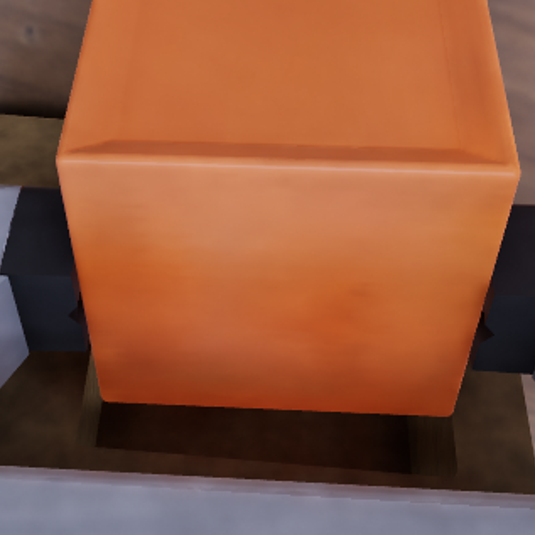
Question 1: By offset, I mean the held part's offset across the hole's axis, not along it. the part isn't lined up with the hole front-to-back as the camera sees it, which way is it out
back, away from the camera
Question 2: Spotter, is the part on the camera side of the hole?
No
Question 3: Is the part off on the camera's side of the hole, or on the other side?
the other side
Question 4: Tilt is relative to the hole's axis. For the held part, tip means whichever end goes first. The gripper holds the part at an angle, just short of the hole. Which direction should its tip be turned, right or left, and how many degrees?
Left, 5 degrees
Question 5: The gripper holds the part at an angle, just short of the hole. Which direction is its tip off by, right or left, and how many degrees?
Right, 5 degrees
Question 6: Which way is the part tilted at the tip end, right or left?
Right
